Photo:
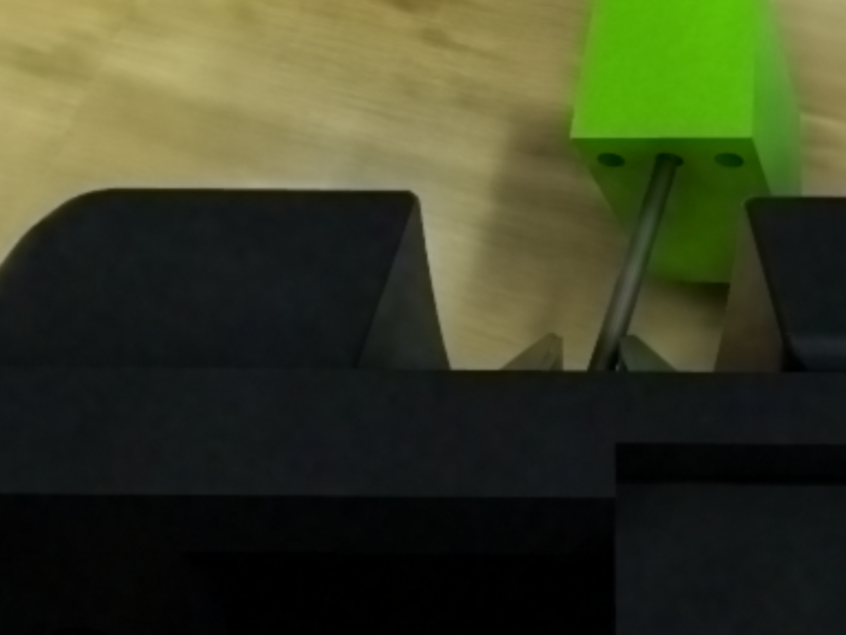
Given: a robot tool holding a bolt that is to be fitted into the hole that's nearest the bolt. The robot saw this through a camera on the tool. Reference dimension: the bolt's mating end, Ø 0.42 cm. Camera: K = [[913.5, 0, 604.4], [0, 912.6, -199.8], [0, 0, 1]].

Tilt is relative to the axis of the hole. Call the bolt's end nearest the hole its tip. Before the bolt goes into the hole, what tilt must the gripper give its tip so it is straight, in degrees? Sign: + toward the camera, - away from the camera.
+9°
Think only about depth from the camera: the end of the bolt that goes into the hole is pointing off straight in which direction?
Away from the camera
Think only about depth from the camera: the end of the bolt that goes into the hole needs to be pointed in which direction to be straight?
Toward the camera
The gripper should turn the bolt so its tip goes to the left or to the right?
So the tip goes to the left.
